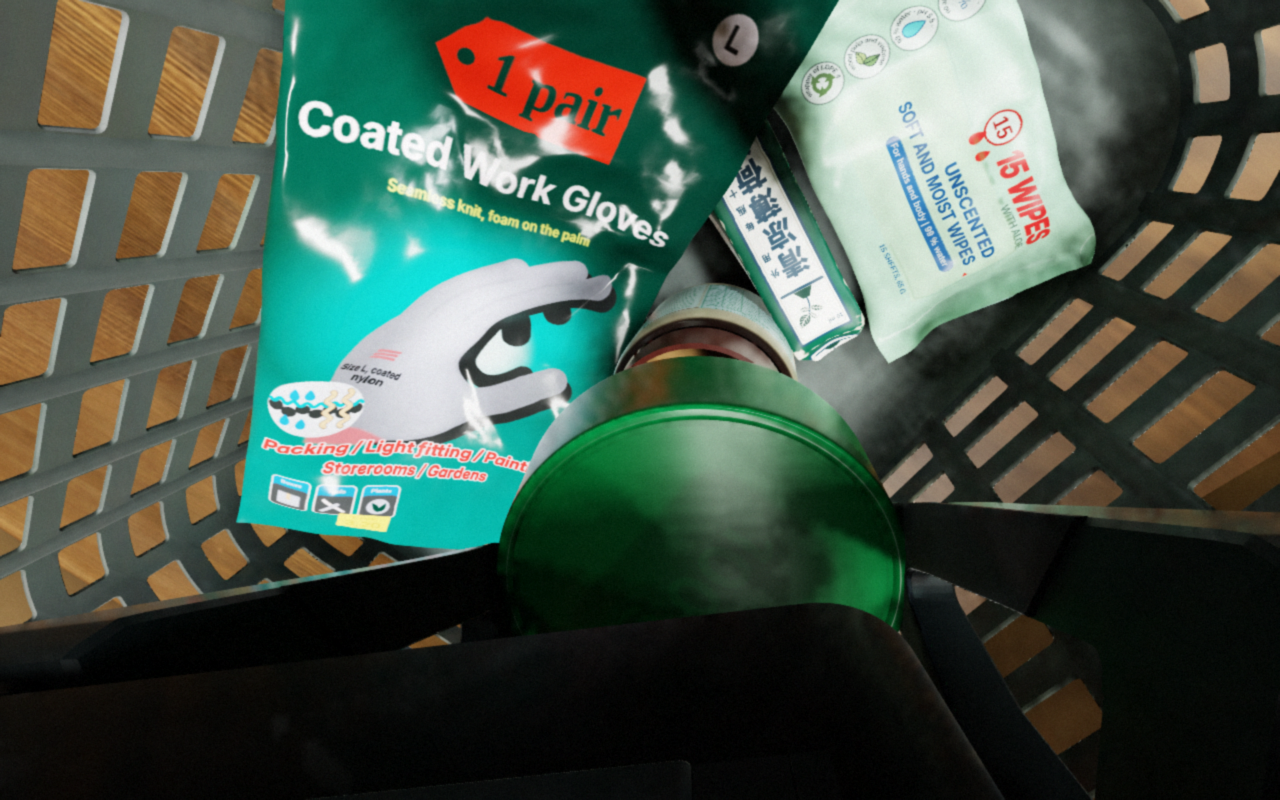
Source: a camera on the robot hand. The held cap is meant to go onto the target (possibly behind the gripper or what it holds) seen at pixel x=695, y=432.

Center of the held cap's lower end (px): (696, 522)

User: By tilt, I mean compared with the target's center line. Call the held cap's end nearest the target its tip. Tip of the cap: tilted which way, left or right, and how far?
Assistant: 6.7° to the left

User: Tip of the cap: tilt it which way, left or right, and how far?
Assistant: 6.7° to the right
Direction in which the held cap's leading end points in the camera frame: [0.07, -0.38, 0.92]
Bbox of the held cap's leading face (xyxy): [523, 355, 875, 657]
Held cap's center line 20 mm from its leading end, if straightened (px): (684, 590)

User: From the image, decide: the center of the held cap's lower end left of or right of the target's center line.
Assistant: Right

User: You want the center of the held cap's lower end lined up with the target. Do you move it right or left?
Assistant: Left

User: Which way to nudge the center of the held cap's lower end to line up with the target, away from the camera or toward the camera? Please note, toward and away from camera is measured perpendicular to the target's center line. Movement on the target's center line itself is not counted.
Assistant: Away

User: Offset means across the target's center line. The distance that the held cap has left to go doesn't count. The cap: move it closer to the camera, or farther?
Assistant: Farther
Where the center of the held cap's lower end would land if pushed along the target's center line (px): (721, 384)
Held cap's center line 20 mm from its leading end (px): (698, 592)
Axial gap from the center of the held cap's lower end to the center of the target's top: 76.6 mm
